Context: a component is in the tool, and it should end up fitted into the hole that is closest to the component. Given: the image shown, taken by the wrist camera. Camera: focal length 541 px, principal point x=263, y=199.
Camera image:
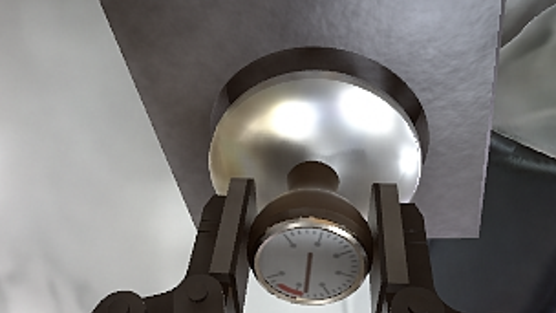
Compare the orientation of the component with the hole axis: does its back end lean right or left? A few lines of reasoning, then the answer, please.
Leading end at x=313, y=167
30 mm back along its center line: x=310, y=224
If it were straight, that would be at x=304, y=233
The difference has a component of 5.1 px right
At about 3.28 px/mm, that's 5.1 / 3.28 = 1.6 mm
Its back end leans asin(1.6 / 30) = 3° that way, so its leading end points left
=> Right
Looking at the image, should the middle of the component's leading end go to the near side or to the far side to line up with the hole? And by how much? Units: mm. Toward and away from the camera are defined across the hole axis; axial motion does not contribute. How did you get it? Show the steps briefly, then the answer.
Leading end at x=313, y=167, hole at x=316, y=144
Gap along the axis ≈ 8.0 mm
Pushed straight in, it lands at x=315, y=152
Its miss has a component of 8.3 px to the far side
Scale that way ≈ 2.16 px/mm
Offset = 8.3 / 2.16 = 3.8 mm
=> Near side, 3.8 mm
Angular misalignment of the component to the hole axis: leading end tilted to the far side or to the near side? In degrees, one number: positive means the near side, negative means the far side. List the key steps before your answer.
Leading end at x=313, y=167
30 mm back along its center line: x=310, y=224
If it were straight, that would be at x=304, y=233
The difference has a component of 8.6 px to the near side
At about 2.15 px/mm, that's 8.6 / 2.15 = 4.0 mm
Its back end leans asin(4.0 / 30) = 8° that way, so its leading end points to the far side
=> -8
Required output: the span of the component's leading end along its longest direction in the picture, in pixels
211 px
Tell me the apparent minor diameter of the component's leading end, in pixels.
173 px
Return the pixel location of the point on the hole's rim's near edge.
x=329, y=47
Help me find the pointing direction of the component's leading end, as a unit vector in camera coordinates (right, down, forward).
[0.10, -0.62, 0.78]
